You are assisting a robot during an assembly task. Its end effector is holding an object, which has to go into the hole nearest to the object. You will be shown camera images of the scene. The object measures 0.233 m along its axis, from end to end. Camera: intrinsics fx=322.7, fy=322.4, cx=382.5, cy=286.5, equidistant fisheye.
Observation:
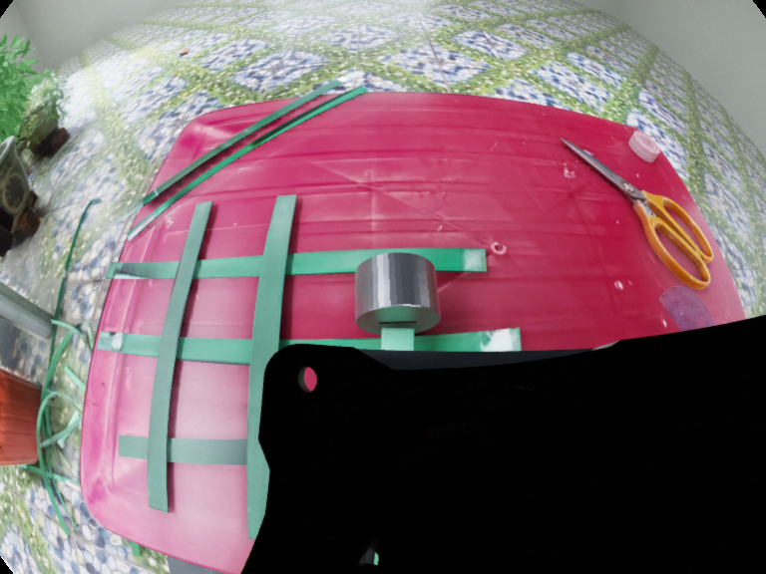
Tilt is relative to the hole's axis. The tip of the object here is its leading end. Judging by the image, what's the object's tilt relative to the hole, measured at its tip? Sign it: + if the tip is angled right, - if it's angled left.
3.8°

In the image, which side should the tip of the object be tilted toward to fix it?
Left

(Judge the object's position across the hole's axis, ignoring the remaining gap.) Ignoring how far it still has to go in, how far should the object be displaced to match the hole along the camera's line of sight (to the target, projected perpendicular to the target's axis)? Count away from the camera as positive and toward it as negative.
-4.0 mm
